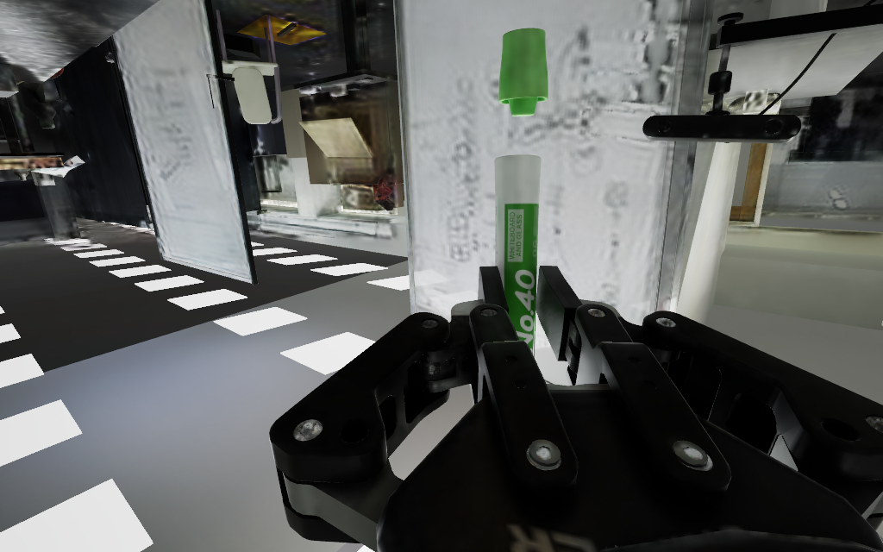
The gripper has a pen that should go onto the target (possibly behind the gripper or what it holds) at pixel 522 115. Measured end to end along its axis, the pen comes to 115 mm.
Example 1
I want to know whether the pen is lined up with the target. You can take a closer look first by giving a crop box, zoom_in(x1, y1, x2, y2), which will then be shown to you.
zoom_in(440, 100, 590, 250)
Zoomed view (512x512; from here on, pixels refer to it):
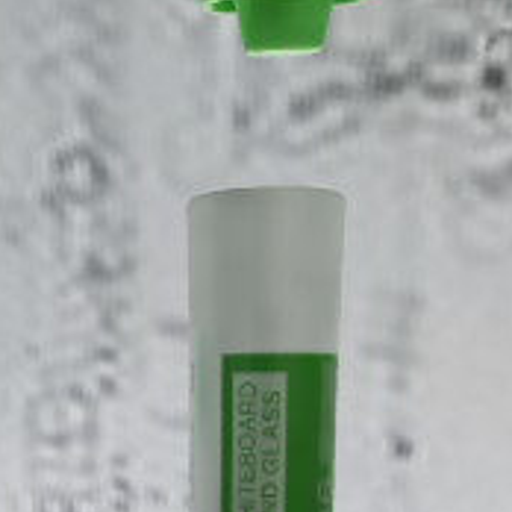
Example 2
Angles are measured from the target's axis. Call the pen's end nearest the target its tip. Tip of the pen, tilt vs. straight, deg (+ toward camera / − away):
-9°
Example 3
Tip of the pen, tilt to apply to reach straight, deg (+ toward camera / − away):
9°
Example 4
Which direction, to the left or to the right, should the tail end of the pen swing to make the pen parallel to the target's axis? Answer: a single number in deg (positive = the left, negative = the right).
0
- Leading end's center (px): (265, 197)
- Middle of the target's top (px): (283, 53)
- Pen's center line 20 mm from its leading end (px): (262, 370)
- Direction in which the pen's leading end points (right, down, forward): [-0.01, -0.99, -0.13]
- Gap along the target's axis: 15.7 mm
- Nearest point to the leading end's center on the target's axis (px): (281, 196)
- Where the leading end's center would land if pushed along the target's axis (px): (267, 54)
